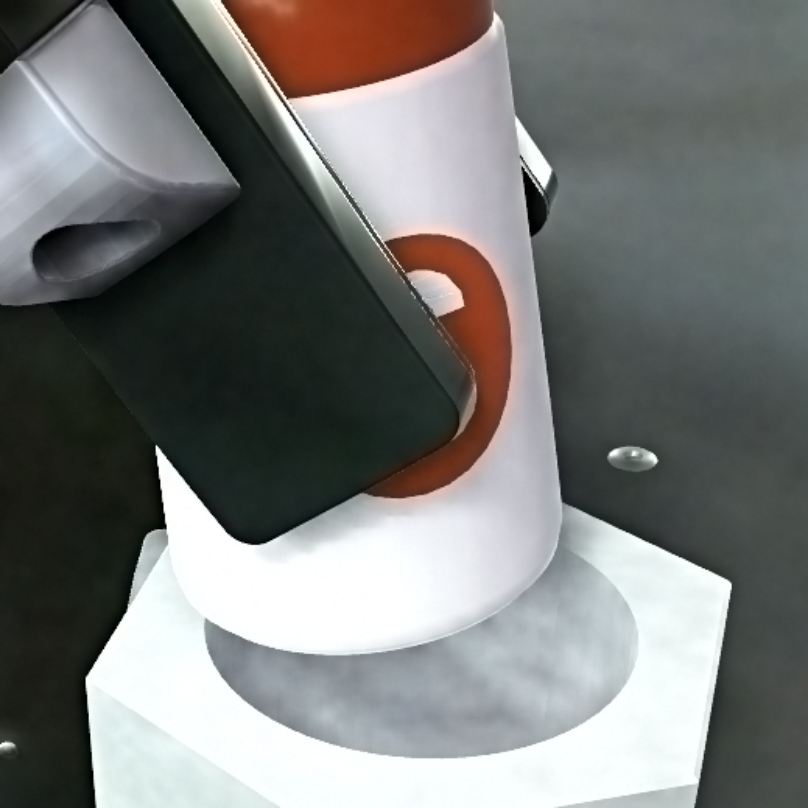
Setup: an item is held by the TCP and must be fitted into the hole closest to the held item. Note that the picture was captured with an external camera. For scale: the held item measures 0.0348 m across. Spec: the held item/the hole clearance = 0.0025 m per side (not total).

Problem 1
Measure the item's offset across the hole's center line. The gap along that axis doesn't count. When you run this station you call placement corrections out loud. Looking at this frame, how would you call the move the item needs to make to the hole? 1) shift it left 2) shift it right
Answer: 2

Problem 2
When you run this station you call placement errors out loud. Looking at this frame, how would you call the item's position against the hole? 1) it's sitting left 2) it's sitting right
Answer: 1

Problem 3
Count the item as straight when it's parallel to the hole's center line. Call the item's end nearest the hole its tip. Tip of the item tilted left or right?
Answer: Right

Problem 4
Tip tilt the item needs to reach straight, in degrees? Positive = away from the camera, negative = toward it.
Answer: +2°

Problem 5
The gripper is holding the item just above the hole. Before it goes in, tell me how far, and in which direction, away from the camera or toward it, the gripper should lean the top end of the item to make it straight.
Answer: 2 degrees, toward the camera
